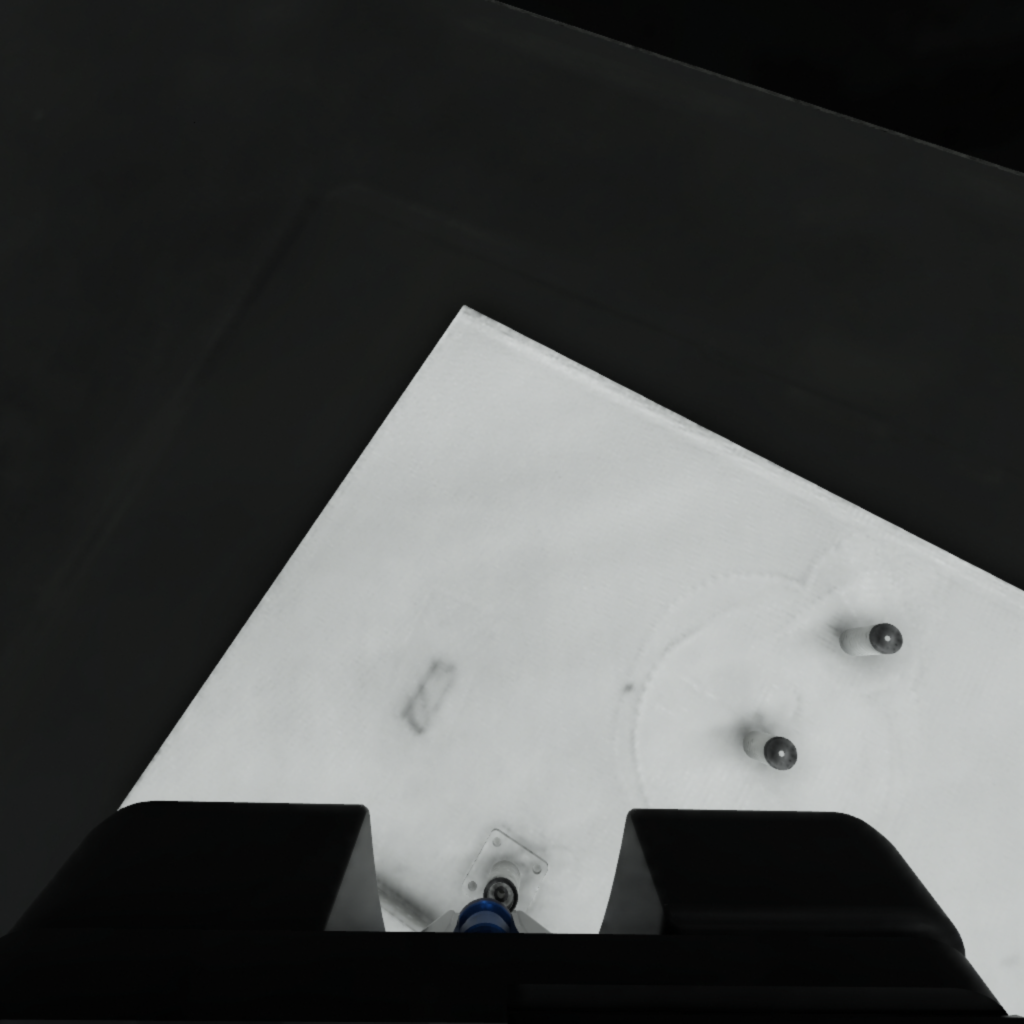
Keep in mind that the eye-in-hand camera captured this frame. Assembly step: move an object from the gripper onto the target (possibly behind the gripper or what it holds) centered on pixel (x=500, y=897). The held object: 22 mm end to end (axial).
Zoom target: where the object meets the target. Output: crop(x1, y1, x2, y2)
crop(370, 830, 560, 1020)
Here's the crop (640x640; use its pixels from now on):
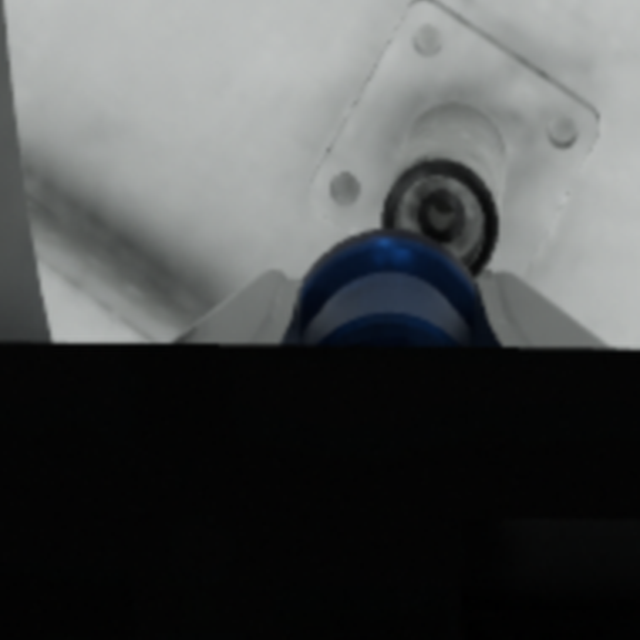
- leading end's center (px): (386, 343)
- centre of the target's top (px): (439, 227)
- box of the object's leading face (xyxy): [281, 225, 491, 464]
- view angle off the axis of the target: 17°
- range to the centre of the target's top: 17.7 cm
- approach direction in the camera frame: [0.06, 0.25, 0.97]
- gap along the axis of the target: 4 mm
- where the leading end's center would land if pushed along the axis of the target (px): (391, 323)
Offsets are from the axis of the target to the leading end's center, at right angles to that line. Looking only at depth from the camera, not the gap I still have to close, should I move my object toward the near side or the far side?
Toward the near side.
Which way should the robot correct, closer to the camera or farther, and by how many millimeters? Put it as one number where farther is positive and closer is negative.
-7 mm
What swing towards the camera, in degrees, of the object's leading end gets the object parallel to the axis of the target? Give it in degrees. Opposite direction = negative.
+2
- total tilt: 5°
